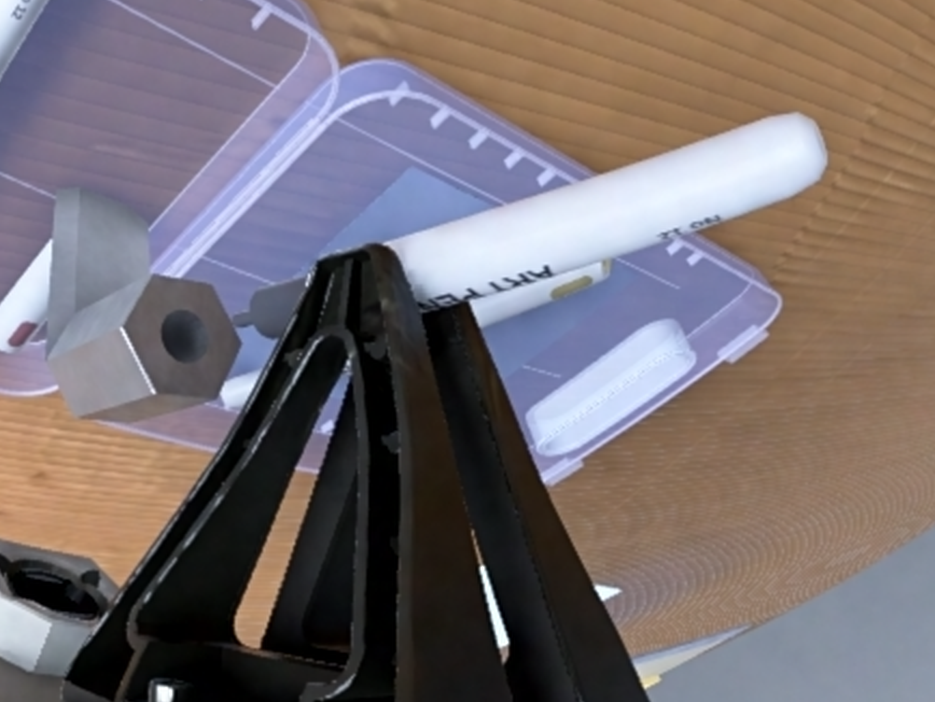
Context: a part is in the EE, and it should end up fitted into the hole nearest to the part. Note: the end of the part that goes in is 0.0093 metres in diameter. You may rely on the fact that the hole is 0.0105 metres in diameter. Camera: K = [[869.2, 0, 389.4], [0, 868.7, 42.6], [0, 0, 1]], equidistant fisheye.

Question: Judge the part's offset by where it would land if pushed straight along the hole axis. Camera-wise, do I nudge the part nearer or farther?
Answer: nearer

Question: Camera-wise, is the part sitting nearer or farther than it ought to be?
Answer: farther

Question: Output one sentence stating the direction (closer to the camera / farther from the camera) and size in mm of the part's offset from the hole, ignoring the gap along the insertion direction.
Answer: The part is 2 mm farther from the camera.

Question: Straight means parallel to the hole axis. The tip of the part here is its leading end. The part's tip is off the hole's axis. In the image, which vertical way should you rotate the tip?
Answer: Down

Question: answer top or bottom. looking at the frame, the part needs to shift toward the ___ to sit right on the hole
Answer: top

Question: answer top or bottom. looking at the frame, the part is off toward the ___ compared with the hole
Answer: bottom

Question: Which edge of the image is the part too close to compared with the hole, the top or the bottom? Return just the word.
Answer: bottom

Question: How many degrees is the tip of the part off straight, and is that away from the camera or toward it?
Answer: 3°, toward the camera
